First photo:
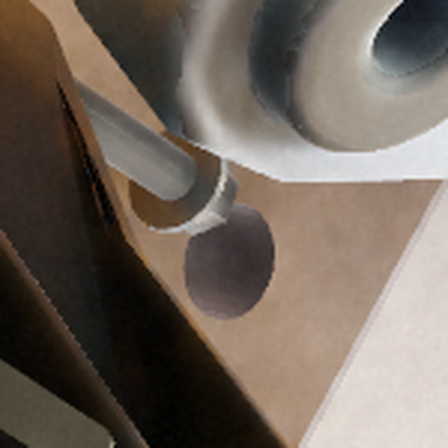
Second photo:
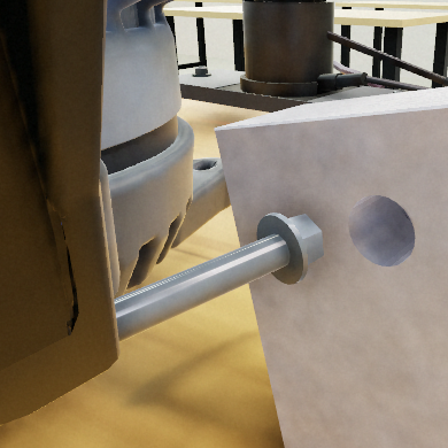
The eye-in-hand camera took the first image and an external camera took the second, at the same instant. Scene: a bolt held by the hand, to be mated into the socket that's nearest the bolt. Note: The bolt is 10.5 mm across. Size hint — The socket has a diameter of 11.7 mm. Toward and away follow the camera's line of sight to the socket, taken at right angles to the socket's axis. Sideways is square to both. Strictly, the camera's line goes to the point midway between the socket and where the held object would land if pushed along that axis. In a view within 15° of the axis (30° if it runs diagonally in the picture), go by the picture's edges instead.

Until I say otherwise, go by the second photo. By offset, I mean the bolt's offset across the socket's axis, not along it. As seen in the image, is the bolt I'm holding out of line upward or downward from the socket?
upward
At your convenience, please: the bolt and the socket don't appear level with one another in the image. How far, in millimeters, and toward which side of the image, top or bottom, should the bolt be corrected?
Toward the bottom, 5.0 mm
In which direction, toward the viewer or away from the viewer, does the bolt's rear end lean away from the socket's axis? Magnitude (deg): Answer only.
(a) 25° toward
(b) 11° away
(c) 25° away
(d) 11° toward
b
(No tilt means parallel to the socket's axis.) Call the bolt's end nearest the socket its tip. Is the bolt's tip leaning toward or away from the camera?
It's leaning toward the camera.
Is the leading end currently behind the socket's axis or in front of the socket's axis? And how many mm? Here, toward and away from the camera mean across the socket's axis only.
Behind, 4.4 mm
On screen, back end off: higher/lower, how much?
Higher, 6°
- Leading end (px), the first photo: (209, 199)
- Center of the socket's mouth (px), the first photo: (228, 260)
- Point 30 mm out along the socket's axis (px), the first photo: (11, 206)
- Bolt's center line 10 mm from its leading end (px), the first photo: (150, 160)
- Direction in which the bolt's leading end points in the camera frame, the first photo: [0.58, 0.44, 0.68]
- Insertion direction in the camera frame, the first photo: [0.69, 0.26, 0.67]
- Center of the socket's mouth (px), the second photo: (380, 231)
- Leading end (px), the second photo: (310, 236)
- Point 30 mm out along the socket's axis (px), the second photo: (251, 320)
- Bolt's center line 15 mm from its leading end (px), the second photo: (225, 273)
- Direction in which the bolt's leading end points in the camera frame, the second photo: [0.73, -0.30, 0.62]
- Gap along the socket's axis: 9.4 mm
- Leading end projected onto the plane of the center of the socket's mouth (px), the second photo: (344, 216)
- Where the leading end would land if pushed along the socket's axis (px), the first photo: (272, 217)
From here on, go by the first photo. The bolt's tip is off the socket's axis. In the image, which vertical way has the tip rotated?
Down
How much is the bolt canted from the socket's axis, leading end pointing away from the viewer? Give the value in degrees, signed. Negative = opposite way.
4
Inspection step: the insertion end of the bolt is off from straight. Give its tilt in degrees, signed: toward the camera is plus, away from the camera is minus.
-4°
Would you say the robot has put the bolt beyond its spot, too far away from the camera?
No
